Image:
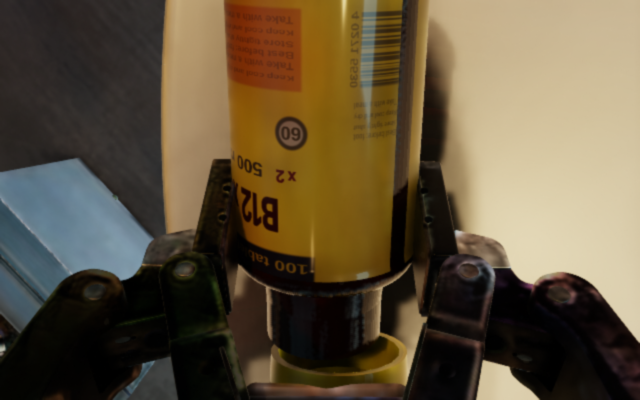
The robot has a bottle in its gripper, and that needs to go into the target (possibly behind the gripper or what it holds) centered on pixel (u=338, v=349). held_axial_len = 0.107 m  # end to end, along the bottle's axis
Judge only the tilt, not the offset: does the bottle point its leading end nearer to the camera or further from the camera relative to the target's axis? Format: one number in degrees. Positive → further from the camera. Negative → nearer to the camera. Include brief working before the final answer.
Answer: If it were straight, the bottle would be seen about 71° from end-on
It's seen about 58° from end-on
Its rear end leans 71 - 58 = 13° nearer to the camera, so its leading end points further from the camera
Answer: 13

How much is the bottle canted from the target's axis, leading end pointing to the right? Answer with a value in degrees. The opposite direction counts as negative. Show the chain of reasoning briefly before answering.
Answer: Leading end at [323, 327]
50 mm back along its center line: [325, 164]
If it were straight, that would be at [322, 156]
The difference has a component of 2.7 px to the right
At about 3.65 px/mm, that's 2.7 / 3.65 = 0.7 mm
Its rear end leans asin(0.7 / 50) = 1° that way, so its leading end points to the left
Answer: -1

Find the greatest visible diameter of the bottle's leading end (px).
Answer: 112 px

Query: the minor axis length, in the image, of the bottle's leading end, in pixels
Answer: 61 px

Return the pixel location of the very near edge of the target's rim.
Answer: [339, 373]

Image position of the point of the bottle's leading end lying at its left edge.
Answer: [267, 327]

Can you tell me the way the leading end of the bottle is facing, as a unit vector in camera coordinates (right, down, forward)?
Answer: [-0.01, 0.93, 0.36]

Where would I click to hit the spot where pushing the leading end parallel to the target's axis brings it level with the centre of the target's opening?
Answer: [323, 350]
